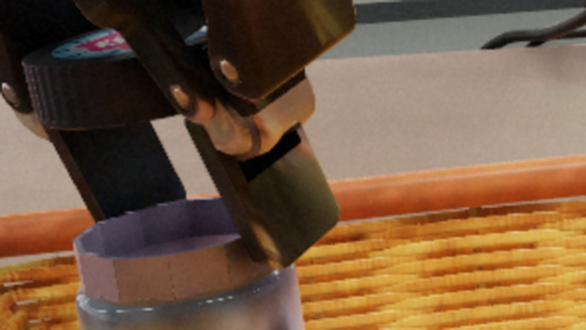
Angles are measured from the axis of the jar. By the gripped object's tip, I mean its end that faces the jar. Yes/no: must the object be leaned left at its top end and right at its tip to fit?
no
